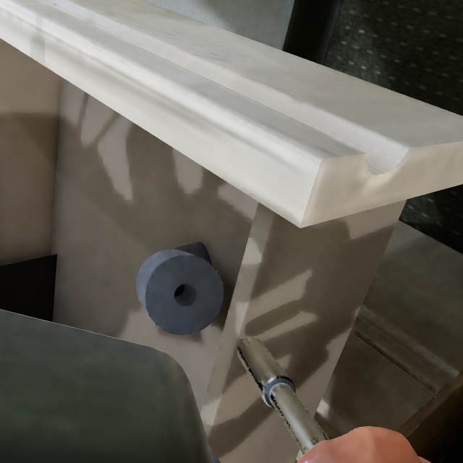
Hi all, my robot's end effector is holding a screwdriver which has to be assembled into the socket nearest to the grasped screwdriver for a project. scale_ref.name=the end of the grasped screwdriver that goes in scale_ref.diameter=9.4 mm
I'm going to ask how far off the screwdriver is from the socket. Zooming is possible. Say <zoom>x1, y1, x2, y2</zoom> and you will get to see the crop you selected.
<zoom>150, 250, 330, 430</zoom>
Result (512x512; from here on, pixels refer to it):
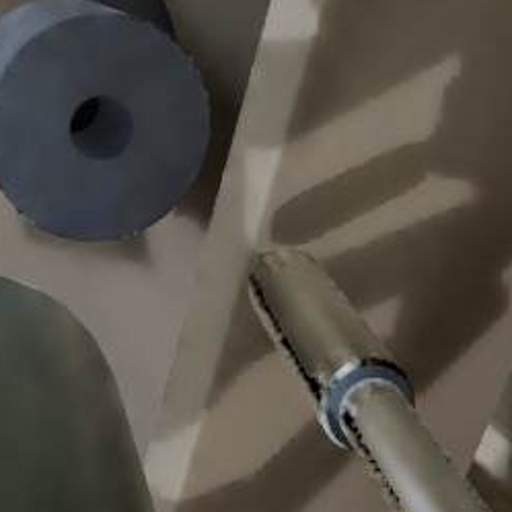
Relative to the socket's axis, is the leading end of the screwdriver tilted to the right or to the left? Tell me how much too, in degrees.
Right, 6.4 deg
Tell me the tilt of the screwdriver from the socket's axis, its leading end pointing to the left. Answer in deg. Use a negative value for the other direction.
-6.4
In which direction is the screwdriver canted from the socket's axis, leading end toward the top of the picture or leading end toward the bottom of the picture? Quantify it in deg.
Up, 3.4 deg
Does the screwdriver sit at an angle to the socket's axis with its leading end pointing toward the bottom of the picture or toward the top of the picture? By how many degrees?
Up, 3.4 deg
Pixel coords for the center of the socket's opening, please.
[101, 127]
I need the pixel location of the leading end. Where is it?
[265, 255]
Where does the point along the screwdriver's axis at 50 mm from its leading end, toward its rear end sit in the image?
[381, 425]
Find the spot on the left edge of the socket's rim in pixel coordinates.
[69, 129]
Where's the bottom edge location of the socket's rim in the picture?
[101, 160]
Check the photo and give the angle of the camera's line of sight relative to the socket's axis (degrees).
15.4 deg
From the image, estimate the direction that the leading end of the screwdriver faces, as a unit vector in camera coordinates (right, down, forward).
[-0.19, -0.10, 0.98]
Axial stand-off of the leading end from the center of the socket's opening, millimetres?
100 mm
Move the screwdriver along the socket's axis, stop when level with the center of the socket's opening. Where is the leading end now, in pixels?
[100, 127]
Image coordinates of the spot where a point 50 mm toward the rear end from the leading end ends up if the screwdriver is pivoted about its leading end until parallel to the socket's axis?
[438, 389]
